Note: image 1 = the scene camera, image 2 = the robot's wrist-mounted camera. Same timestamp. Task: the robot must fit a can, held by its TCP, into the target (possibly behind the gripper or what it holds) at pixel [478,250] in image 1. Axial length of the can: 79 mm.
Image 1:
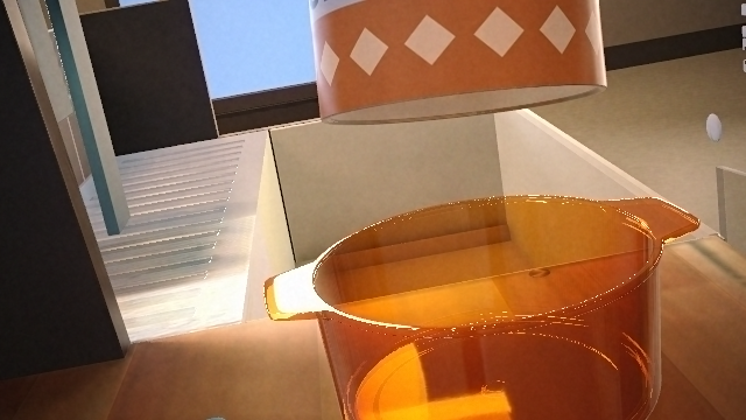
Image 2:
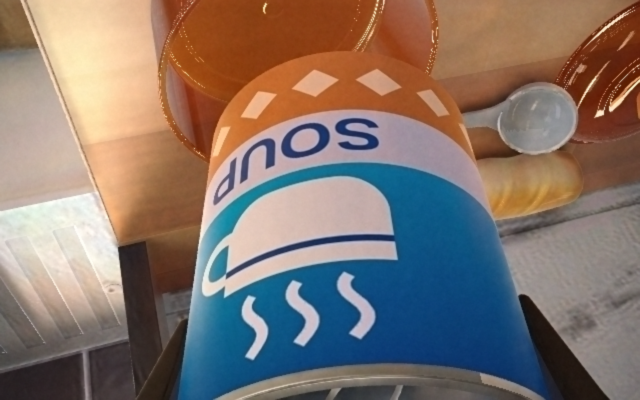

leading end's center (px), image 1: [461, 107]
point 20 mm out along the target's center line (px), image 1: [467, 171]
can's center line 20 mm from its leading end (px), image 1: [452, 20]
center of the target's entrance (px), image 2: [305, 78]
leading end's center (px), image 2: [339, 159]
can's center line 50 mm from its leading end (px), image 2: [353, 326]
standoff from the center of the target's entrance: 3.49 cm
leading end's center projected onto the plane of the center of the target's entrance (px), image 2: [302, 76]
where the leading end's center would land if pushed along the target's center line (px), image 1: [480, 248]

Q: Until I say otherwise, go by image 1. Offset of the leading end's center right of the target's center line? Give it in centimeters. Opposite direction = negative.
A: 0.05

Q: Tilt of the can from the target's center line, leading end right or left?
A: left

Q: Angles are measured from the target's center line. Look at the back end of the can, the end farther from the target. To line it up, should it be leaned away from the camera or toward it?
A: Toward it

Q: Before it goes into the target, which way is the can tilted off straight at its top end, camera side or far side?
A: Far side

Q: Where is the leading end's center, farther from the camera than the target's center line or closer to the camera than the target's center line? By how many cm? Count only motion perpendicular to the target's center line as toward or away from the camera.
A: farther, 0.11 cm
